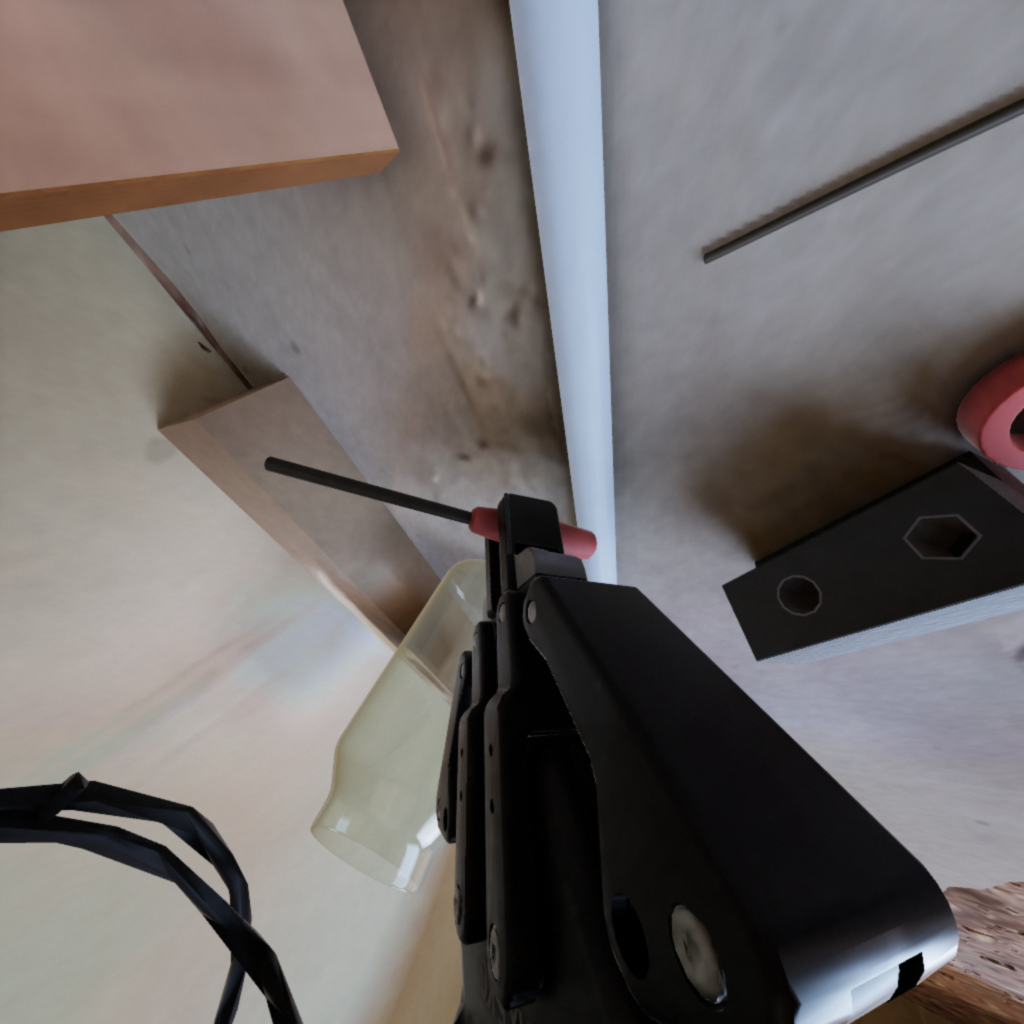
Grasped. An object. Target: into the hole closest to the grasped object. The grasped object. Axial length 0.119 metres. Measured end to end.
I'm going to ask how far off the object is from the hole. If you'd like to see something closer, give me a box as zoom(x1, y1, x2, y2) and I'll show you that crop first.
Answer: zoom(410, 330, 830, 750)
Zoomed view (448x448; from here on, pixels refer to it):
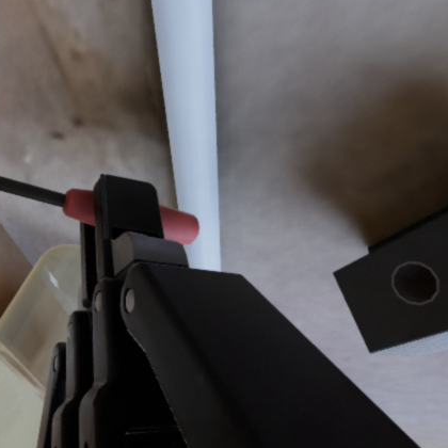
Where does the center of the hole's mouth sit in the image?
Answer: (414, 282)
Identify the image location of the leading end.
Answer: (193, 231)
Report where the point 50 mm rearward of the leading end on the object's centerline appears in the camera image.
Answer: (68, 199)
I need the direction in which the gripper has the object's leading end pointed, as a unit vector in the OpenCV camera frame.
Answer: [0.93, 0.25, 0.26]
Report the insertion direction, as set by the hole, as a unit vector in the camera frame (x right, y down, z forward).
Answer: [0.94, 0.19, 0.28]
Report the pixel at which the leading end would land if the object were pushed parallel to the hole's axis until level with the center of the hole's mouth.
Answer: (402, 269)
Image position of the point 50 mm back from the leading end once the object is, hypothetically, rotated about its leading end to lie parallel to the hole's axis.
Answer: (67, 207)
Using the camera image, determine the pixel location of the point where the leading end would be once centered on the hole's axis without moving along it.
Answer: (199, 245)
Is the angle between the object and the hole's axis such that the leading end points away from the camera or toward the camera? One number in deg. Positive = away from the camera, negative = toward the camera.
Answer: -1.0
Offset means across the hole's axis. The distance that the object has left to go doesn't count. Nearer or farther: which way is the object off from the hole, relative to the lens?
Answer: Farther
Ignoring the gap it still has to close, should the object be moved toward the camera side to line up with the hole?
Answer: Yes
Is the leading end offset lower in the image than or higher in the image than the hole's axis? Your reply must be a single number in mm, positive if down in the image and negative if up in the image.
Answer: -5.0
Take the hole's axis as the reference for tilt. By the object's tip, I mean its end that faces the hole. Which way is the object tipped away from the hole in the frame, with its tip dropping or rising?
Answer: dropping
